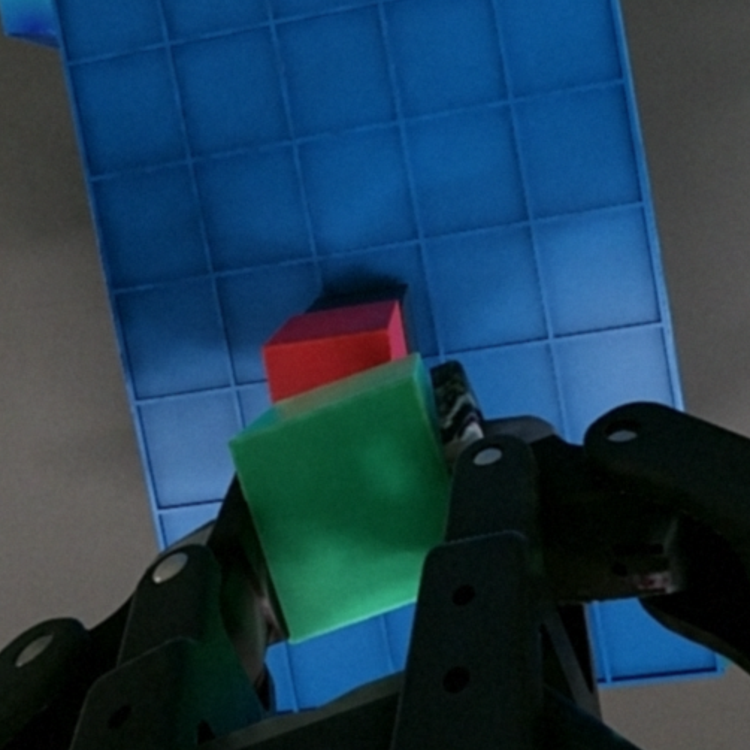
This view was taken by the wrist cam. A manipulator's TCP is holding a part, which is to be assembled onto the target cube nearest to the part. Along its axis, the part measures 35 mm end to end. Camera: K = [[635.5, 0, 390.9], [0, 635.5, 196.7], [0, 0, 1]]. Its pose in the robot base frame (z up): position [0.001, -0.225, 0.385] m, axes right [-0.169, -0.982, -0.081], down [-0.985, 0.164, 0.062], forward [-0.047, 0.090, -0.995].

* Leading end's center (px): (372, 451)
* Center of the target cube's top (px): (335, 401)
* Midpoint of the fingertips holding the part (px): (362, 433)
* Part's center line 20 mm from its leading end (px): (362, 480)
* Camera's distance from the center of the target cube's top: 17.9 cm
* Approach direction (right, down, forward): [0.08, -0.06, 0.99]
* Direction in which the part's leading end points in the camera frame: [0.07, 0.12, 0.99]
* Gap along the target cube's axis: 26 mm
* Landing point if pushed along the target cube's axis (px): (383, 407)
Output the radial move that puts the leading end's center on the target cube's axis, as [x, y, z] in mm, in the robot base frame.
[3.3, 12.5, 0.0]
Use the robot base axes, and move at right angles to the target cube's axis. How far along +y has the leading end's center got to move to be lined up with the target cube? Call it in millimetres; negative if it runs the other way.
13
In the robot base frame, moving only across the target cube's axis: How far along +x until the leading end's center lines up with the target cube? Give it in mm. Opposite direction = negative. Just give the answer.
3
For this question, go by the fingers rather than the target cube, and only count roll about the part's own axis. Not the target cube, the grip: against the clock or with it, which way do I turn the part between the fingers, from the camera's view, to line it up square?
against
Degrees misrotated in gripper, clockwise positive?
+1.5°
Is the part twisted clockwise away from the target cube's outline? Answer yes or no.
No
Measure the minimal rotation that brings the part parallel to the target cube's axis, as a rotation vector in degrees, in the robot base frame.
[-2, -10, 0]
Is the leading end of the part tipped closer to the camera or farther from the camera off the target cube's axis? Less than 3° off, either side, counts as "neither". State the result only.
Farther
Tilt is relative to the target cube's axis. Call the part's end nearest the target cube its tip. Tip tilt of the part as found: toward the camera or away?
As found, the tip is tilted 10.1° away from the camera.
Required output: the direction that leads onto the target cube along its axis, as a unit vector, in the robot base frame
[0.00, 0.00, -1.00]
